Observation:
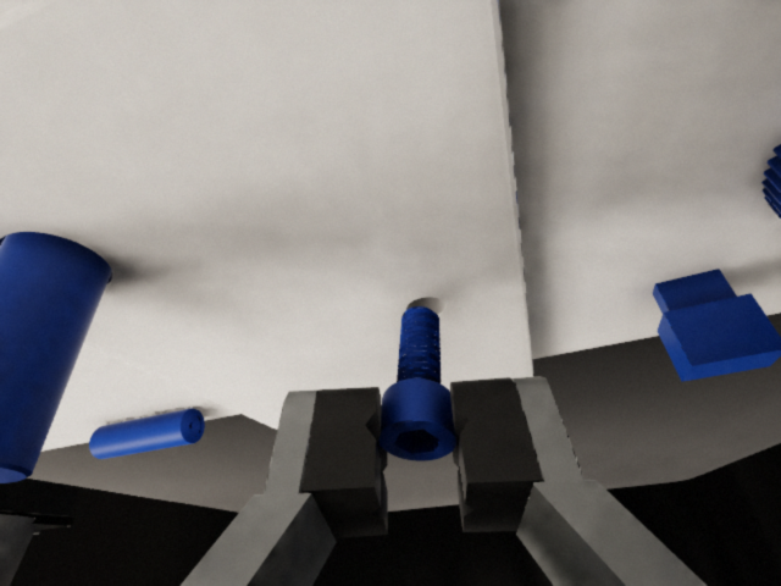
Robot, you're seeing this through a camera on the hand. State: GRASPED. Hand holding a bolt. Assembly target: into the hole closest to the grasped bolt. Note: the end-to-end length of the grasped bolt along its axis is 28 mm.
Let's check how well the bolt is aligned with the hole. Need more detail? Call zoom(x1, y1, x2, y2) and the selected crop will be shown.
zoom(250, 230, 490, 470)
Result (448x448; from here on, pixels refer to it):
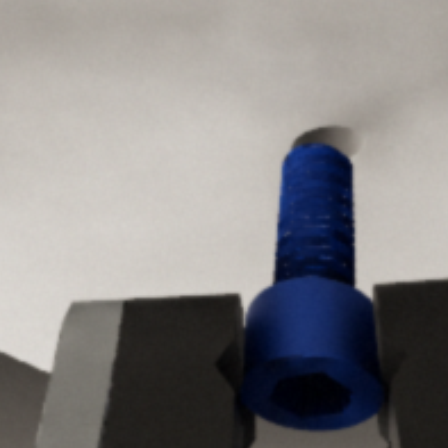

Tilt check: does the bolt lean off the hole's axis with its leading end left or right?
right

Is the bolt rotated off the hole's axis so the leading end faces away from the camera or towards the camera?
away

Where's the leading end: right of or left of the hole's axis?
left

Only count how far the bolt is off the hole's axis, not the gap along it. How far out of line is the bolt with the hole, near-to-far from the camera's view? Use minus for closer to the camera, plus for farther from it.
-7.0 mm

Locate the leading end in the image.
(317, 167)

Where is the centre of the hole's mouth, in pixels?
(327, 146)

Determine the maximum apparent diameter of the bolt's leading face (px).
71

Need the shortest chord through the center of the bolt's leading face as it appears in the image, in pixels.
51

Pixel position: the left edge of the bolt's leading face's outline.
(281, 169)

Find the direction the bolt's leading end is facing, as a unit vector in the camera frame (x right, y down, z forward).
[0.07, -0.65, 0.76]

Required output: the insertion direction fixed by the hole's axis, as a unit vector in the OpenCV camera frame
[-0.07, -0.83, 0.56]

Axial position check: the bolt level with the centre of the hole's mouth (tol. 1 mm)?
no

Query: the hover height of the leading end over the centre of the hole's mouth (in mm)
6.8

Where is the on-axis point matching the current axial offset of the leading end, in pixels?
(334, 194)

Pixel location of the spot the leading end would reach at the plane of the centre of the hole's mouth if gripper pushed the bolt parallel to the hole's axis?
(311, 118)
